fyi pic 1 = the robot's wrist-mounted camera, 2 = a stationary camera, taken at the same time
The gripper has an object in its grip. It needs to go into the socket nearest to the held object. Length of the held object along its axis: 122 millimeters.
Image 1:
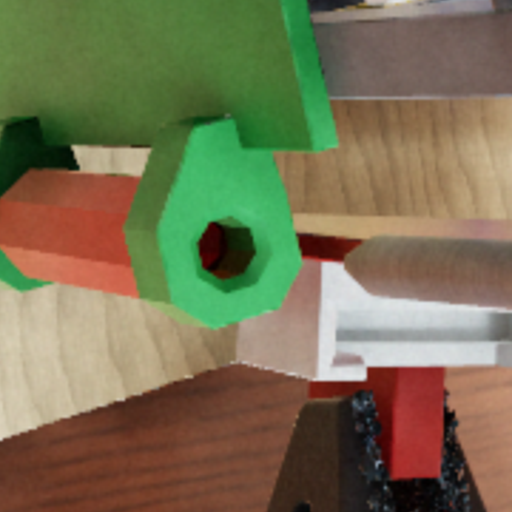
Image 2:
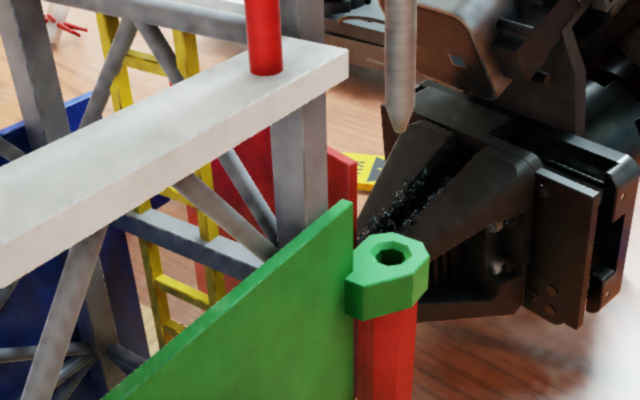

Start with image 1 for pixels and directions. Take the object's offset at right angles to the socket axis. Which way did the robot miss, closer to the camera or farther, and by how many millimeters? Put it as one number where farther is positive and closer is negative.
-1.6 mm
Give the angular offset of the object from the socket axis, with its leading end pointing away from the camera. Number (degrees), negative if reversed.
-1
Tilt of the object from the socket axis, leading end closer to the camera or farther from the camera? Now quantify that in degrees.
1° closer
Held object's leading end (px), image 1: (352, 263)
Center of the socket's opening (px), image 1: (231, 248)
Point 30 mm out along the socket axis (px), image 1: (359, 264)
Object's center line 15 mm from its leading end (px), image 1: (430, 269)
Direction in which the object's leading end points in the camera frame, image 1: [-0.53, 0.00, 0.85]
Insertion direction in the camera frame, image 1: [-0.51, -0.03, 0.86]
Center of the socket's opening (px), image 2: (390, 253)
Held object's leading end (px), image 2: (399, 131)
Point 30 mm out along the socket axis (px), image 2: (394, 135)
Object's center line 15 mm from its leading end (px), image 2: (400, 62)
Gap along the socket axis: 31.6 mm
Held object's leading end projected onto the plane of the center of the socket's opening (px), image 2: (394, 256)
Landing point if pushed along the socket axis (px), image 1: (218, 247)
